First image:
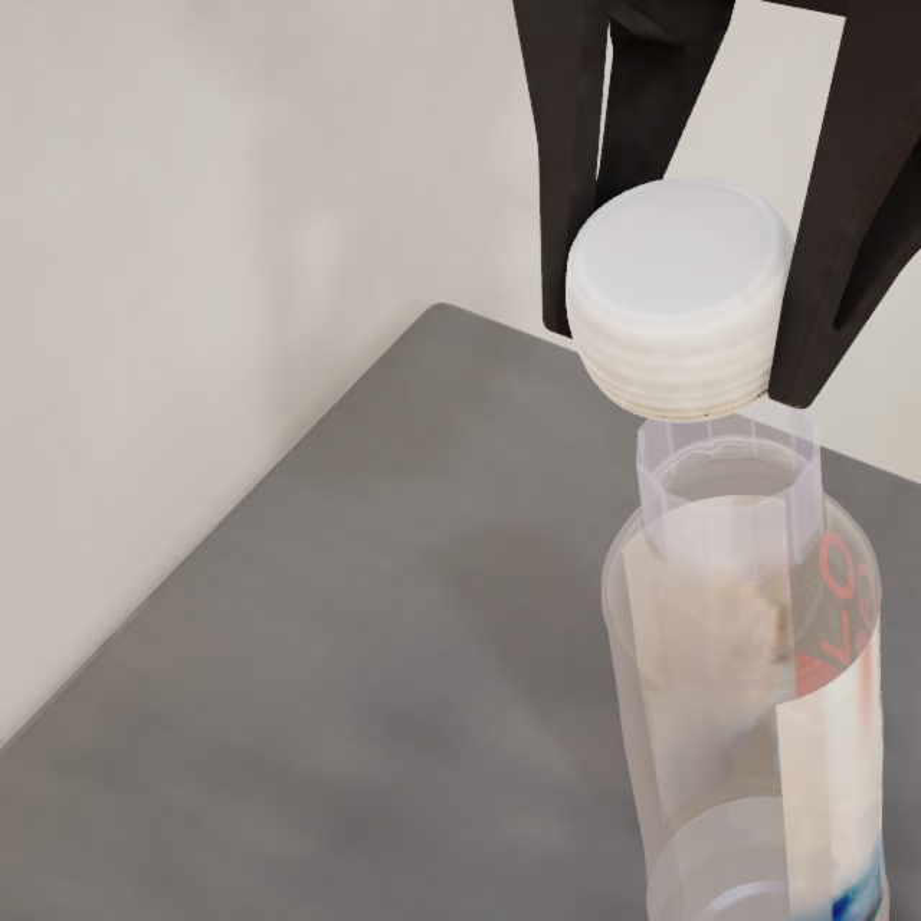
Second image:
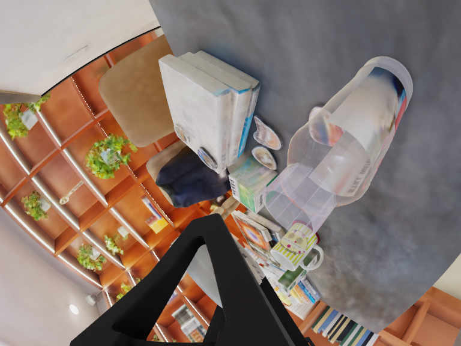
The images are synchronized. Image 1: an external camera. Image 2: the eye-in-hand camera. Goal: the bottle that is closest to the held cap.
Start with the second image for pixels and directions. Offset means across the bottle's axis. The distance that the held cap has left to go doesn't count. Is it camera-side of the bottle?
No.
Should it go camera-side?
Yes.
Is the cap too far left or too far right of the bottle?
left
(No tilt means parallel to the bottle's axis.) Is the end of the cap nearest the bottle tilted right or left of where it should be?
right
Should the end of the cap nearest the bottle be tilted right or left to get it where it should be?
left
